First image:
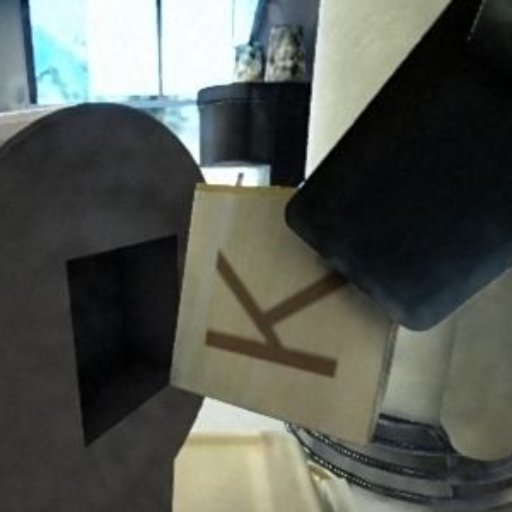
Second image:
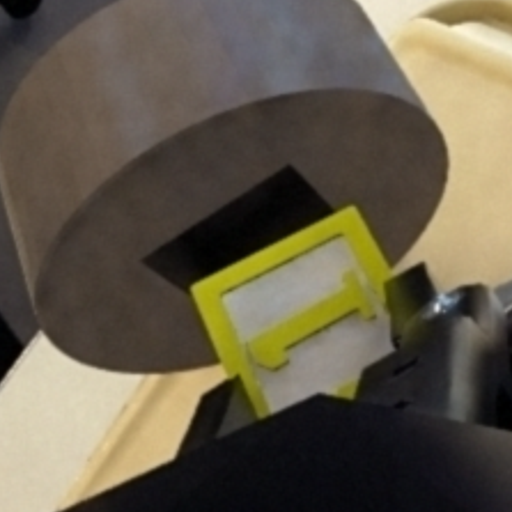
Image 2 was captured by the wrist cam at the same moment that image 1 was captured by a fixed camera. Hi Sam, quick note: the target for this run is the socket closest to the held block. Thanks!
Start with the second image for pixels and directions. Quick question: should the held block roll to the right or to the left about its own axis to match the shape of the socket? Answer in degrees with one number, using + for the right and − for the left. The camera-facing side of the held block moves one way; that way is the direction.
-13

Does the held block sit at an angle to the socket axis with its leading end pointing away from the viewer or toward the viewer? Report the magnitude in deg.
2 deg toward

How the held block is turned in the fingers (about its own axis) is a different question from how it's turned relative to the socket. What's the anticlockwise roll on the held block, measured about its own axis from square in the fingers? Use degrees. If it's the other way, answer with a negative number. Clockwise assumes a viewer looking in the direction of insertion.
-10

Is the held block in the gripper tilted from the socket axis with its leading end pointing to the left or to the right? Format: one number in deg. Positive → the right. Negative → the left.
-1

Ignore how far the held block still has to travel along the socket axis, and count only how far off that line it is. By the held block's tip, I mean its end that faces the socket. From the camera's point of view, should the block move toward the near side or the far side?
Toward the far side.

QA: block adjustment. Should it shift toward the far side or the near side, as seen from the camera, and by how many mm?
Far side, 10.6 mm

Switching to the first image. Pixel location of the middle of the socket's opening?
[135, 330]

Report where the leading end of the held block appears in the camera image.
[221, 286]

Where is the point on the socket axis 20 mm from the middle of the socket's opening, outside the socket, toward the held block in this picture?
[228, 350]

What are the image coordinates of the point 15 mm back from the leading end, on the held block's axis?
[304, 300]

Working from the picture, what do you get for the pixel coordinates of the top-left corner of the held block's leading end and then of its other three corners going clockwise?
[195, 182], [262, 211], [240, 356], [167, 385]

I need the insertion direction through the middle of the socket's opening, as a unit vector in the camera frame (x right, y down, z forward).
[-0.86, -0.13, 0.49]

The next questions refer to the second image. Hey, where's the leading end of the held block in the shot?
[290, 285]

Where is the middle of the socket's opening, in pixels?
[254, 247]

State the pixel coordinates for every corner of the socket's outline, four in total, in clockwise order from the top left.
[138, 260], [289, 163], [358, 234], [224, 320]

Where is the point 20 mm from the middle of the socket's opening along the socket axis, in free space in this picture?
[295, 338]

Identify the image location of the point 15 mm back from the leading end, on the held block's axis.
[327, 362]

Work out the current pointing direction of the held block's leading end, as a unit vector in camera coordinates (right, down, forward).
[-0.41, -0.67, 0.62]

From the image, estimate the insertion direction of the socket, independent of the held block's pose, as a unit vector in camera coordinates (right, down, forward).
[-0.38, -0.66, 0.65]

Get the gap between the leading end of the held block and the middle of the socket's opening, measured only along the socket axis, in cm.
1.60

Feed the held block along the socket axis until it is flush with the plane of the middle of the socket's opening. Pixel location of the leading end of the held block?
[256, 211]

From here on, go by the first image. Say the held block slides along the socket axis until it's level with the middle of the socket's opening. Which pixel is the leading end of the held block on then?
[149, 276]

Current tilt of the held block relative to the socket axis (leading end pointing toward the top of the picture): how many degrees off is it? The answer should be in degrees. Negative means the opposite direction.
2

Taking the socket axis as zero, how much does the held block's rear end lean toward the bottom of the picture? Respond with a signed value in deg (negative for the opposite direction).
2
